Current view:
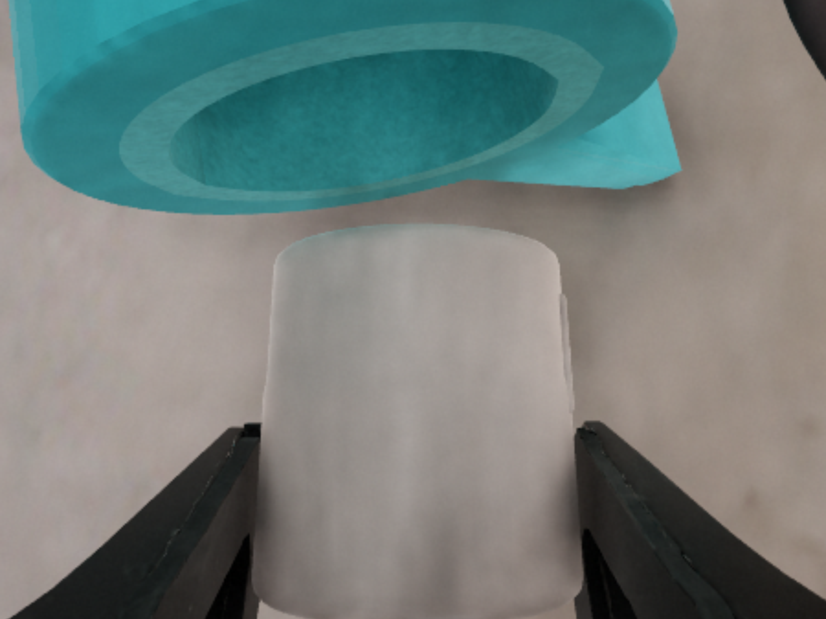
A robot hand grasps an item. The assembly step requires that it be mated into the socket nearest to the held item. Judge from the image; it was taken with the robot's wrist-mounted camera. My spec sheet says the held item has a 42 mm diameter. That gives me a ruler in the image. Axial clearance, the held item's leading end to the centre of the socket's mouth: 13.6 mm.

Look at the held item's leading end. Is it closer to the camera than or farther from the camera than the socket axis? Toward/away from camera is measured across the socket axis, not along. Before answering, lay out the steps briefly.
Leading end at (416, 263), socket at (368, 137)
Gap along the axis ≈ 13.6 mm
Pushed straight in, it lands at (399, 176)
Its miss has a component of 43.3 px farther from the camera
Scale that way ≈ 2.02 px/mm
Offset = 43.3 / 2.02 = 21.4 mm
So: Farther
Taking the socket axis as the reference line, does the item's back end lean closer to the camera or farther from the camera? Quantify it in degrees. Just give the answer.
8 deg closer
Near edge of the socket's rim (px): (347, 57)
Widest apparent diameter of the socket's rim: 394 px
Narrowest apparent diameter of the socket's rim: 127 px
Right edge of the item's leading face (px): (556, 262)
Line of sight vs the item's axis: 76 deg
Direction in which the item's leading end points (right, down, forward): [0.00, -0.95, 0.30]
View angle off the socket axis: 72 deg
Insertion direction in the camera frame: [-0.19, -0.97, 0.17]
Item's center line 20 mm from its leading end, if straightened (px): (443, 399)
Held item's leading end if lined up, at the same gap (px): (388, 247)
